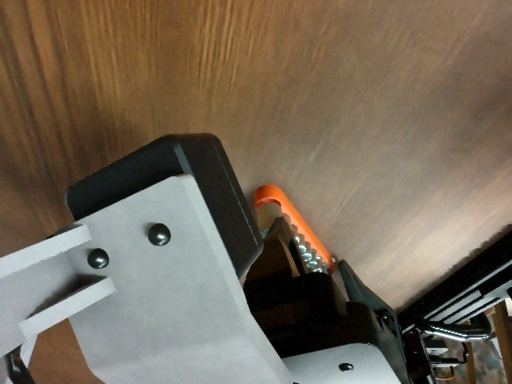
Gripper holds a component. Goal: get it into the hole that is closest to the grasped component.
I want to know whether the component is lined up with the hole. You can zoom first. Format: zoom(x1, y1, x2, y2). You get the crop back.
zoom(220, 150, 320, 250)
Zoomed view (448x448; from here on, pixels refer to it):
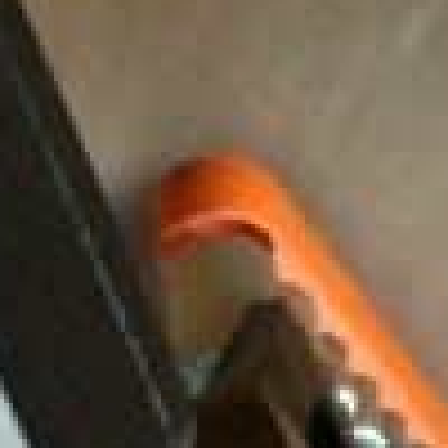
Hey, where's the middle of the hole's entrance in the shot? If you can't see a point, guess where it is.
(218, 253)
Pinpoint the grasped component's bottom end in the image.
(220, 268)
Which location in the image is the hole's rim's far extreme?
(221, 286)
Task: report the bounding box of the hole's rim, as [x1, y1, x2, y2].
[163, 217, 273, 287]
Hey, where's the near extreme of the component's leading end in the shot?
(216, 231)
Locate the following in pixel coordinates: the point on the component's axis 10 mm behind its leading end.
(225, 322)
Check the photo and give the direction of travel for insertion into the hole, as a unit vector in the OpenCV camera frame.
[-0.04, -0.74, 0.67]
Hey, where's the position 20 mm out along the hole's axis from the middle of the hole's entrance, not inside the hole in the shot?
(228, 367)
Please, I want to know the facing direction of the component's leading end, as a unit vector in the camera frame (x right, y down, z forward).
[-0.05, -0.72, 0.70]
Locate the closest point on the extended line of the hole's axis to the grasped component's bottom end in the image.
(219, 268)
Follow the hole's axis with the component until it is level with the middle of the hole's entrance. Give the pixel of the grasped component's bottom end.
(218, 253)
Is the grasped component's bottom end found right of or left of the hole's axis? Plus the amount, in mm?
0.0 mm
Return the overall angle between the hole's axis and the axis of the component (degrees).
2
